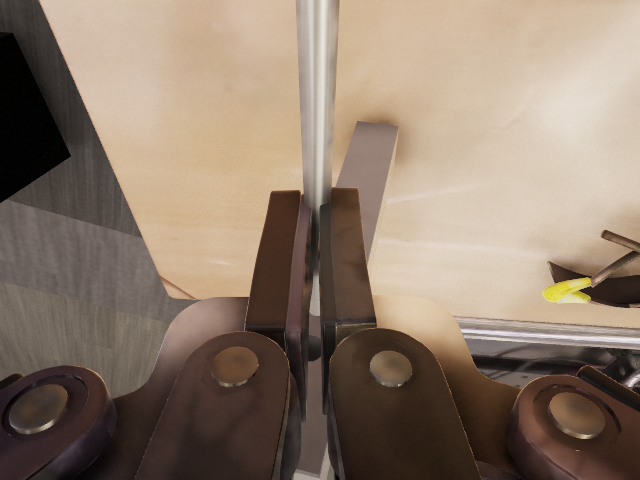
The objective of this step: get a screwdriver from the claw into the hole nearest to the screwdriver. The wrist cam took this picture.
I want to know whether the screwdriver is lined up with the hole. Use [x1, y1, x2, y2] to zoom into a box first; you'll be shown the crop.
[250, 240, 420, 410]
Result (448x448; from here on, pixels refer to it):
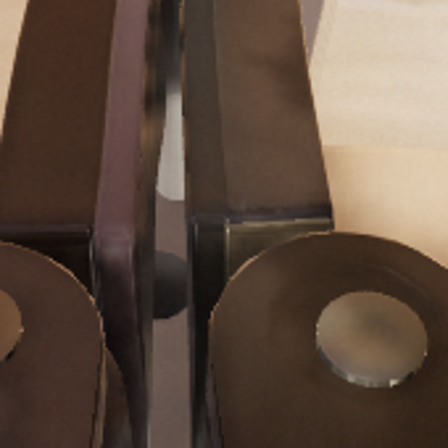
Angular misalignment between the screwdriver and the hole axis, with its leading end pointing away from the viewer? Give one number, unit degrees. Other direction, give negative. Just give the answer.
3
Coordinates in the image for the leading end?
[177, 182]
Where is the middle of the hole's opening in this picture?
[156, 284]
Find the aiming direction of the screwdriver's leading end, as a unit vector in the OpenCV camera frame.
[0.02, 0.61, 0.79]
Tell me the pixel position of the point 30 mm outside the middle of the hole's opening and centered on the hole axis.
[142, 118]
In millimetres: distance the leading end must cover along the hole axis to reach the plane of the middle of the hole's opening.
19.6 mm
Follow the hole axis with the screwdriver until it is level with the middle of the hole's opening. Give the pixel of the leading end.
[182, 283]
